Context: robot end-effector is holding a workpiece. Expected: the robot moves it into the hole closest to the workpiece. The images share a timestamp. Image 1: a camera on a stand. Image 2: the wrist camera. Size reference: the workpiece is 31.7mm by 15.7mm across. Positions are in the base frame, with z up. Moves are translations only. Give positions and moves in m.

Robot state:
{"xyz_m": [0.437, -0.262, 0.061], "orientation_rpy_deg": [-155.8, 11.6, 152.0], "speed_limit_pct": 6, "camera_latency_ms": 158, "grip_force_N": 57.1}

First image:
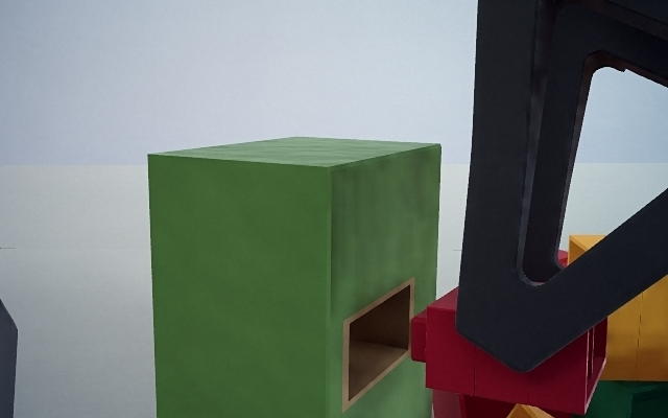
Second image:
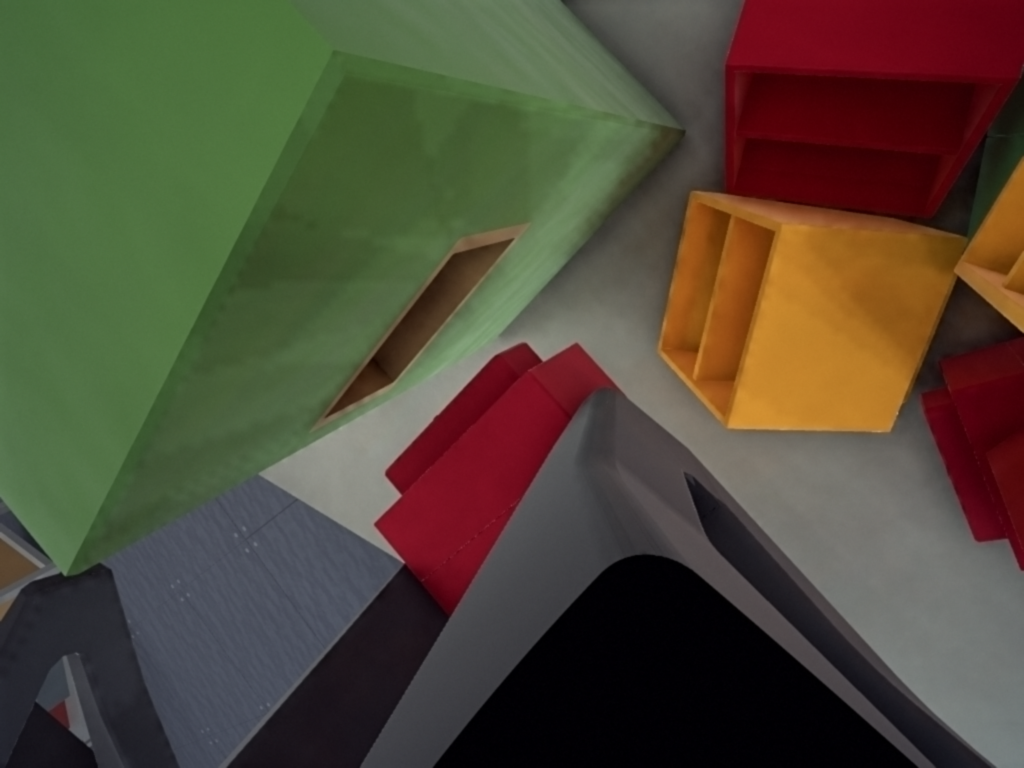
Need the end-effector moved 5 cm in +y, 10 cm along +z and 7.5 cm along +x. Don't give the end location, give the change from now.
[0.075, 0.050, 0.100]
